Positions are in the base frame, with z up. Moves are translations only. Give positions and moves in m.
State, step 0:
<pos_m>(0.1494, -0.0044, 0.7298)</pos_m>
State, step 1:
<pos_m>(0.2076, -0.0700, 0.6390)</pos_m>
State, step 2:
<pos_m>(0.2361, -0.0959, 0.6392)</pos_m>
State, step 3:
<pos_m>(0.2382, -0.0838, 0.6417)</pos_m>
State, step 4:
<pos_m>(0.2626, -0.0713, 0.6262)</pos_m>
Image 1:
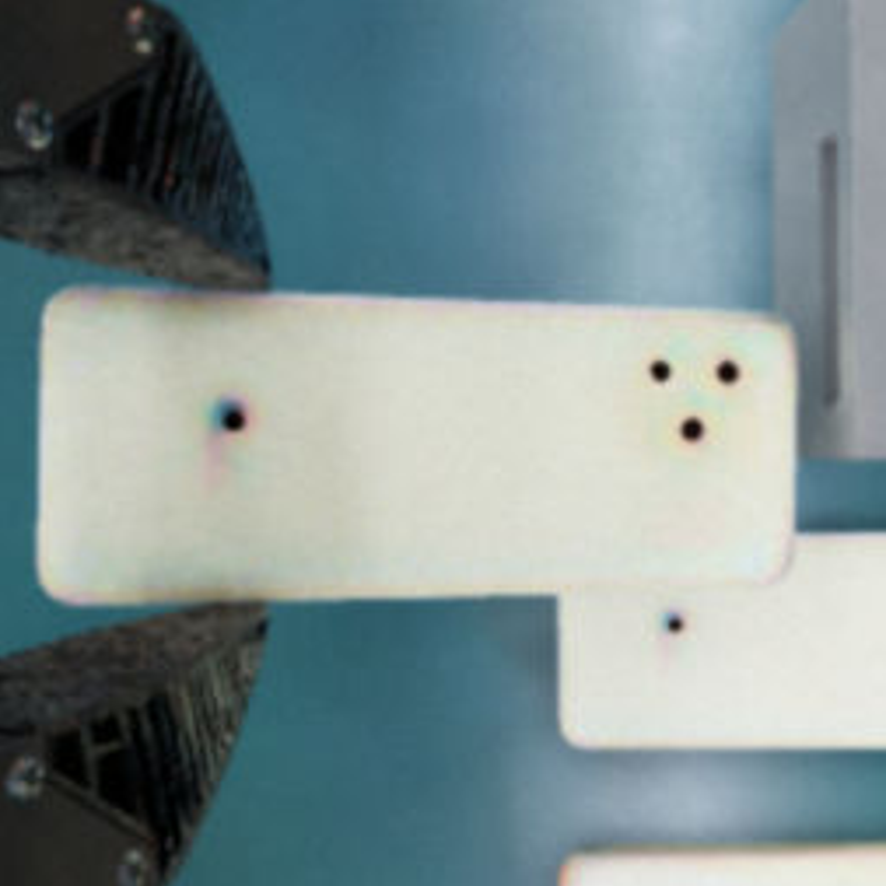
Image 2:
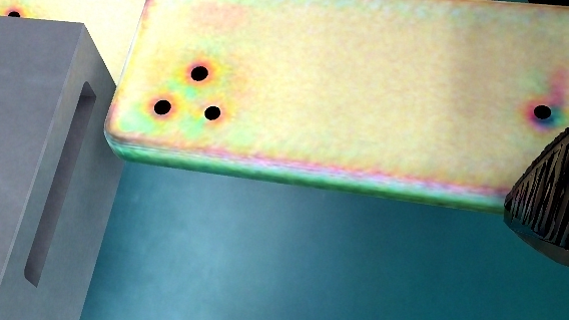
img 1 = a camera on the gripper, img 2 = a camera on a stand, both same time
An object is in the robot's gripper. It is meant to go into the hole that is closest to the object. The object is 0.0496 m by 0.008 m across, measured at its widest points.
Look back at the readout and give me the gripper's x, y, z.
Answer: (0.2626, -0.0713, 0.6262)
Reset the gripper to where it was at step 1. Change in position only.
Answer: (-0.0550, 0.0013, 0.0128)
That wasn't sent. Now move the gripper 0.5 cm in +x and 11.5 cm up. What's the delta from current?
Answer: (0.0050, 0.0000, 0.1150)
